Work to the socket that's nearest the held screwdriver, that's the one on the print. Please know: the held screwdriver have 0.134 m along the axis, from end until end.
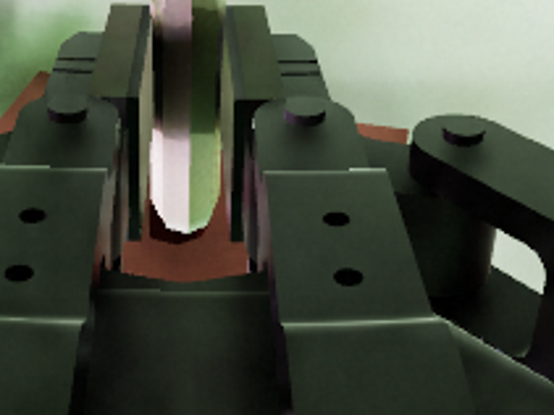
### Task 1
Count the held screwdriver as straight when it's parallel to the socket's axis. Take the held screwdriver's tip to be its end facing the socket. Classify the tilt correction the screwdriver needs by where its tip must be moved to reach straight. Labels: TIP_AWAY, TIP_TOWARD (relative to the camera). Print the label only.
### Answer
TIP_TOWARD

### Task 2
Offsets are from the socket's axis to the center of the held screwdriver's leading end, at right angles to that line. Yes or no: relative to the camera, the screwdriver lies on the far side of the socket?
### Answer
No

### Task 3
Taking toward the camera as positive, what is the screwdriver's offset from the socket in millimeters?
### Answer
6.9 mm
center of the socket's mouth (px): [174, 220]
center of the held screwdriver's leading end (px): [185, 210]
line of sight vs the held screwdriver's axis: 42°
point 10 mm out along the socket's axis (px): [174, 180]

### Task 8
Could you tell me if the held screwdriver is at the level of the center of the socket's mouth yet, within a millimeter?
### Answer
no
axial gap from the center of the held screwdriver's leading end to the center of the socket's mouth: 8.3 mm
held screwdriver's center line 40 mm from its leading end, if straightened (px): [185, 20]
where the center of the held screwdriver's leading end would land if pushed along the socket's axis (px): [185, 244]
